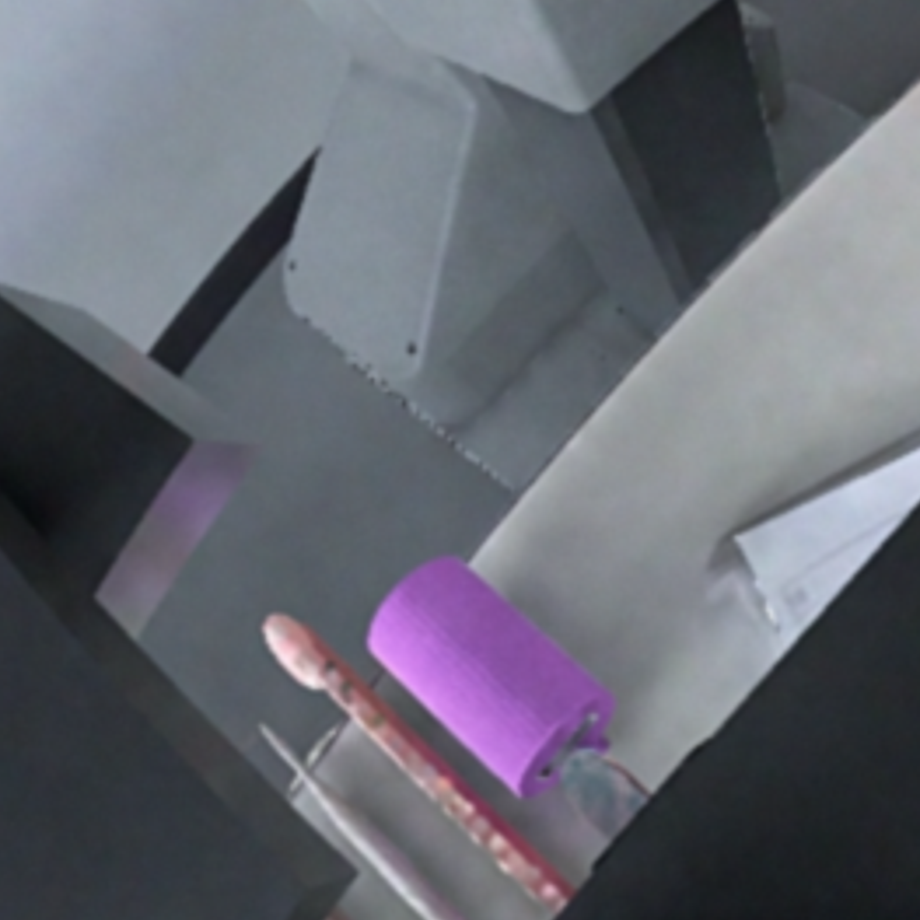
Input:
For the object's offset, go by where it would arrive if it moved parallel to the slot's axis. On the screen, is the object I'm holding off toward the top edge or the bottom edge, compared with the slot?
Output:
bottom
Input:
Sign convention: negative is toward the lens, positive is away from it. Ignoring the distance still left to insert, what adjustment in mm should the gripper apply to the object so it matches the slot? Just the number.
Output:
5.1
